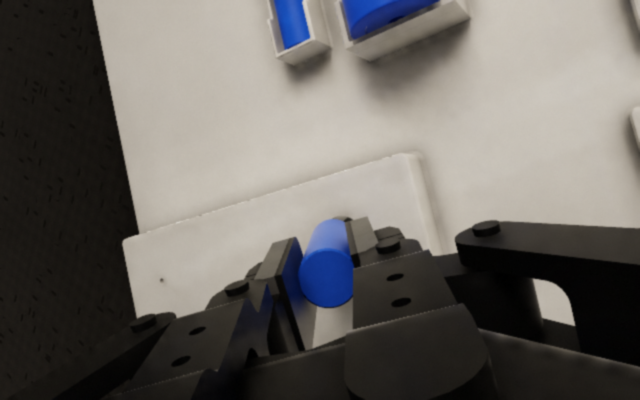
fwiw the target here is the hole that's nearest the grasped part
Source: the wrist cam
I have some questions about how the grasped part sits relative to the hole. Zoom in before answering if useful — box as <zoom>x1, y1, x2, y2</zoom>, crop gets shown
<zoom>160, 140, 400, 380</zoom>
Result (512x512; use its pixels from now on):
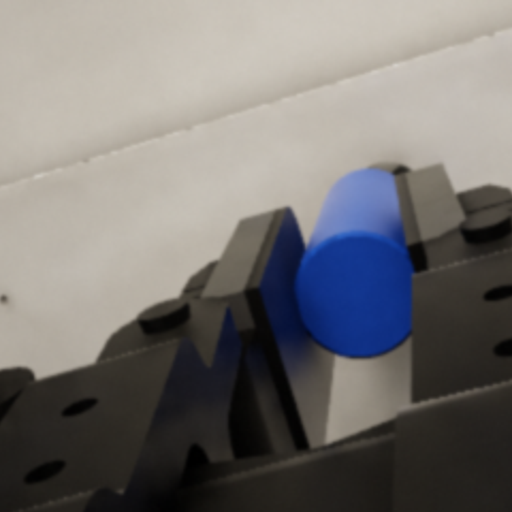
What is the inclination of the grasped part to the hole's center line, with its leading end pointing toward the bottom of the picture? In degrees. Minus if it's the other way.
-11
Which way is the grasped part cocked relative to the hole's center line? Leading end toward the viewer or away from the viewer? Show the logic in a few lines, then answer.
Leading end at (369, 215)
30 mm back along its center line: (363, 258)
If it were straight, that would be at (267, 239)
The difference has a component of 76.2 px toward the viewer
At about 6.09 px/mm, that's 76.2 / 6.09 = 12.5 mm
Its rear end leans asin(12.5 / 30) = 25° that way, so its leading end points away from the viewer
Answer: Away
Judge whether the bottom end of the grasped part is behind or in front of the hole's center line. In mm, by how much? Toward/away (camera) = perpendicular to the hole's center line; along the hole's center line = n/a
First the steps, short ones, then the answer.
Leading end at (369, 215), hole at (388, 212)
Gap along the axis ≈ 6.4 mm
Pushed straight in, it lands at (387, 211)
Its miss has a component of 0.8 px away from the viewer
Scale that way ≈ 5.18 px/mm
Offset = 0.8 / 5.18 = 0.2 mm
Answer: Behind, 0.2 mm
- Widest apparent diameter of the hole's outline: 99 px
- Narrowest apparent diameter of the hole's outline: 86 px
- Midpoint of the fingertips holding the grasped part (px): (363, 276)
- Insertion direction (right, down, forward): [0.50, -0.04, 0.87]
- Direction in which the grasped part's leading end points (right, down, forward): [0.05, -0.12, 0.99]
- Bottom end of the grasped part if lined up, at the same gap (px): (370, 216)
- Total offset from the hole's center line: 0.3 mm
